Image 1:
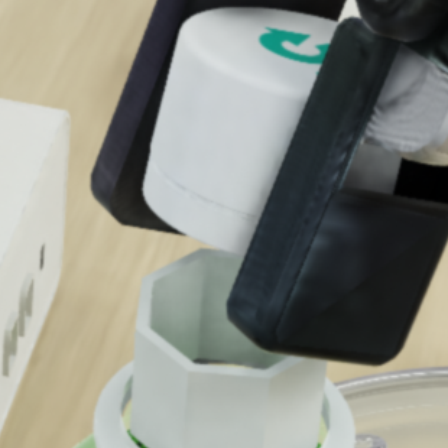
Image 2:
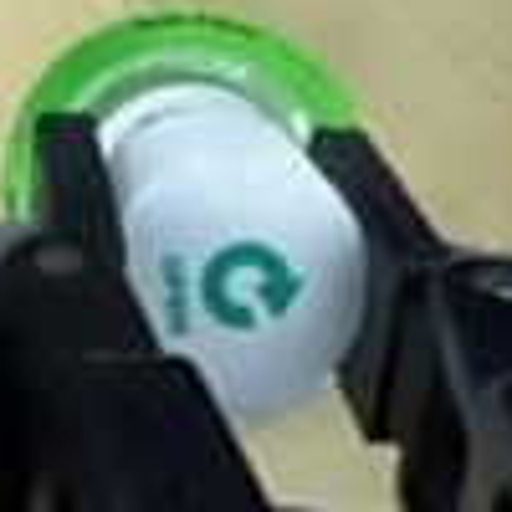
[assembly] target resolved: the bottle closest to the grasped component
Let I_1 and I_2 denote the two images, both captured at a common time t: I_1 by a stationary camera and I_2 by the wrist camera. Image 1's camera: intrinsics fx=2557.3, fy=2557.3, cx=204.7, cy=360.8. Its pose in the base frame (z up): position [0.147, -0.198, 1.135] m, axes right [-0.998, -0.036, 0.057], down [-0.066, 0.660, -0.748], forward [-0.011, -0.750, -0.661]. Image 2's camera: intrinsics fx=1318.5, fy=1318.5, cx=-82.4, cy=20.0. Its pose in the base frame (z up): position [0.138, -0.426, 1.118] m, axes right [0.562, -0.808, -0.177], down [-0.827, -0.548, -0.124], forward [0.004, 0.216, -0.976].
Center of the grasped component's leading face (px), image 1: (266, 215)
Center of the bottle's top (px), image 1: (234, 310)
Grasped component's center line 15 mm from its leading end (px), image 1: (295, 96)
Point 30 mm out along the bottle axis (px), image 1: (252, 105)
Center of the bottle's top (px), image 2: (195, 196)
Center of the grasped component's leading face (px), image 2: (201, 227)
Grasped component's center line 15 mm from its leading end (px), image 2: (225, 268)
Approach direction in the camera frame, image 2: [0.18, 0.12, 0.98]
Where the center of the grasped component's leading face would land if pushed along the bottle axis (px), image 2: (197, 224)
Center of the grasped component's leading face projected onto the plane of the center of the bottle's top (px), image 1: (259, 299)
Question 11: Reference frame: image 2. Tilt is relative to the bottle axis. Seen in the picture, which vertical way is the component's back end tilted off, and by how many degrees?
Down, 16°
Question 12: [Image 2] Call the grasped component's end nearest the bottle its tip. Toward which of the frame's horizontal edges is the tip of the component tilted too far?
Toward the top edge
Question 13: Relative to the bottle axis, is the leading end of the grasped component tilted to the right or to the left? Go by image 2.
Left
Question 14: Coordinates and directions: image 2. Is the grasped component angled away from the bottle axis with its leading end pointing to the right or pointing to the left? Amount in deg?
8° left
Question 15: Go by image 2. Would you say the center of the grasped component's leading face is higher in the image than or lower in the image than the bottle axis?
Lower
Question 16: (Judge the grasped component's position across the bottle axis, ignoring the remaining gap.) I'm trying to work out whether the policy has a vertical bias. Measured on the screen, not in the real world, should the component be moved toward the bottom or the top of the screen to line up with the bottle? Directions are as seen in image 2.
Top
